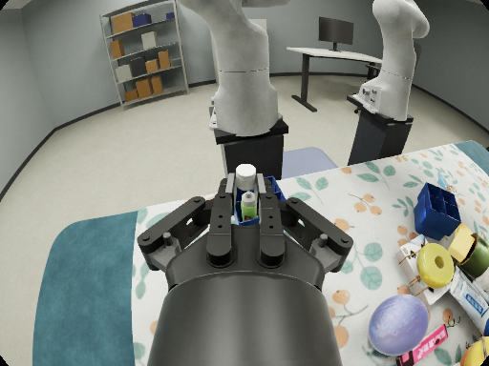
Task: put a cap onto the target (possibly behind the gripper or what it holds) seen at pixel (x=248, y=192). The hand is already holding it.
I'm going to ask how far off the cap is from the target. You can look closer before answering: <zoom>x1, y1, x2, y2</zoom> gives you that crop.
<zoom>190, 130, 290, 230</zoom>
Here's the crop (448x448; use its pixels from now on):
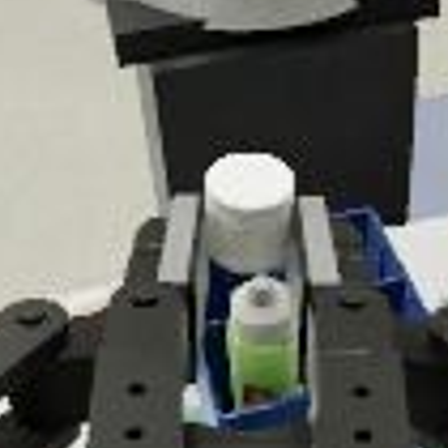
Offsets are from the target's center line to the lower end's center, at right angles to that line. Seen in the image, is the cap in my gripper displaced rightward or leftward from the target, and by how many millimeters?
Leftward, 2 mm
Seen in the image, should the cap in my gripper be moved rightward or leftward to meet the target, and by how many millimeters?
Rightward, 2 mm
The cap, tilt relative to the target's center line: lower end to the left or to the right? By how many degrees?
4° left
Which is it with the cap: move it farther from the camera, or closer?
Move it farther from the camera, 5 mm.
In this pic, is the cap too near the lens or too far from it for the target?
Too near
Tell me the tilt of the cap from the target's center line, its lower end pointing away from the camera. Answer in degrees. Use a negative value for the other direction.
+1
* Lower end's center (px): (248,245)
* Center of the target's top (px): (261,282)
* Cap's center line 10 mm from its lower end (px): (249,209)
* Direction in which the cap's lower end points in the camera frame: [-0.01, 0.73, 0.69]
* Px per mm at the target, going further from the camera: 3.1
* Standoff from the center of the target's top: 1.6 cm
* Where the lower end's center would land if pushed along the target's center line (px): (252,298)
